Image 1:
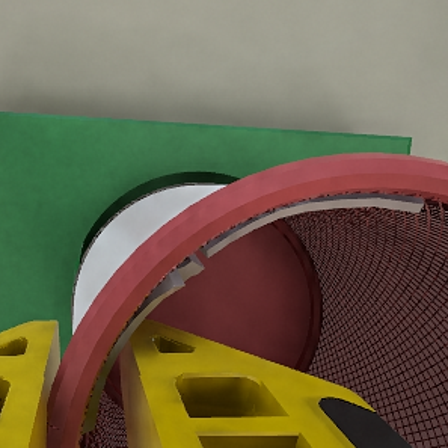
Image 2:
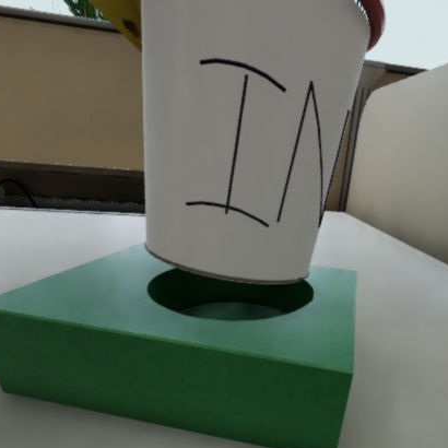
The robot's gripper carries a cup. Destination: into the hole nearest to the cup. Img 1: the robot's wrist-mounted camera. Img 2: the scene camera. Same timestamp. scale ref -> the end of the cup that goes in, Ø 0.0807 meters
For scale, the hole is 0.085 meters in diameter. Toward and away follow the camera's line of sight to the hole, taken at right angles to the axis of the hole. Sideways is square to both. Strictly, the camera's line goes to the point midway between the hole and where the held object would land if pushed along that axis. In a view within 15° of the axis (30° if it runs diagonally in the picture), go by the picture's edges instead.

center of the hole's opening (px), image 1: [196, 295]
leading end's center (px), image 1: [197, 308]
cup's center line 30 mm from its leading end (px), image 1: [225, 338]
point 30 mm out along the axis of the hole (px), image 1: [209, 327]
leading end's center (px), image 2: [230, 259]
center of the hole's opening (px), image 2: [233, 285]
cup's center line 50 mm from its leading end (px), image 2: [245, 145]
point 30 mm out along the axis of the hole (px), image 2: [233, 225]
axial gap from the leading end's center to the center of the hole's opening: 13.5 mm
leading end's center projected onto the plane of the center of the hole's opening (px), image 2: [231, 285]
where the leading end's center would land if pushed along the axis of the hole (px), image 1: [192, 295]
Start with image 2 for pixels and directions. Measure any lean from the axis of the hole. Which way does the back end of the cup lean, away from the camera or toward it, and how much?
Away from the camera, 2 degrees.
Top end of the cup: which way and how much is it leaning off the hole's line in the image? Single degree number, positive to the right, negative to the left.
8°
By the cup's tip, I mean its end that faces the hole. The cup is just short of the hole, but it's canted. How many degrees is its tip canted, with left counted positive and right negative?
+8°
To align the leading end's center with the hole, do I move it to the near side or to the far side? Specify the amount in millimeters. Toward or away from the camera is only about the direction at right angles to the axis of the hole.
near side, 0.2 mm
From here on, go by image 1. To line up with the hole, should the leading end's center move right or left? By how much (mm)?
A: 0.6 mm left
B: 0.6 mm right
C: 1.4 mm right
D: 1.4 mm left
C
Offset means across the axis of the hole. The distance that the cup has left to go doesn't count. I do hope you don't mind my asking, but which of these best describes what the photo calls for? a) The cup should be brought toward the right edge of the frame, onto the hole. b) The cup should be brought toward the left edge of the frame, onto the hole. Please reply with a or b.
a
